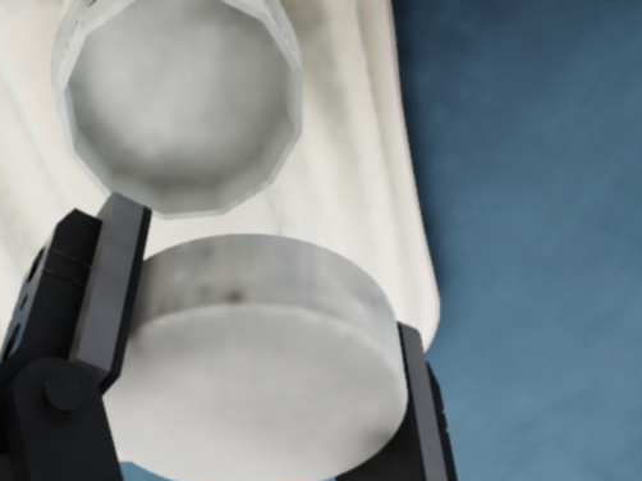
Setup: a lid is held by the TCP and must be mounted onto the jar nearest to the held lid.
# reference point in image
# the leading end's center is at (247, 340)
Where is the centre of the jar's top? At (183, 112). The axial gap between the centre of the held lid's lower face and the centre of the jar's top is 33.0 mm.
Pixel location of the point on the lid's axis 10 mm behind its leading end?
(247, 384)

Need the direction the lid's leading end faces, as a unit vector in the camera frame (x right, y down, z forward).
[0.00, -0.74, 0.67]

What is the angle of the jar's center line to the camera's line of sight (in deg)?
22

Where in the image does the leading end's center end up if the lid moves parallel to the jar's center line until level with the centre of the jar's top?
(228, 245)

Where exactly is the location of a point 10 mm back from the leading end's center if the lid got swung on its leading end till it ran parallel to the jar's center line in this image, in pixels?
(255, 376)

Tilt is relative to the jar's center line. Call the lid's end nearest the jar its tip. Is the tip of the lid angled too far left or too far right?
Too far right

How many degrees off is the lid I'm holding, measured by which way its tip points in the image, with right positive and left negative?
9°

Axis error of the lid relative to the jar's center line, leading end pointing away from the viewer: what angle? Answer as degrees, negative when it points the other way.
-11

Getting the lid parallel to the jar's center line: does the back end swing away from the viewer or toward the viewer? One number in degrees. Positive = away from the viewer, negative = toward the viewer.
-11

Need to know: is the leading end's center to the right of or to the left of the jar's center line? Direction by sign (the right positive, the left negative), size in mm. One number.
4

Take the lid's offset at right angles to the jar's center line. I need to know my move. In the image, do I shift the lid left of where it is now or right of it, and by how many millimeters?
Left of it, 4 mm

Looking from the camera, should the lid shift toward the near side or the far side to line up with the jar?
Near side

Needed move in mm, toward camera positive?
31 mm
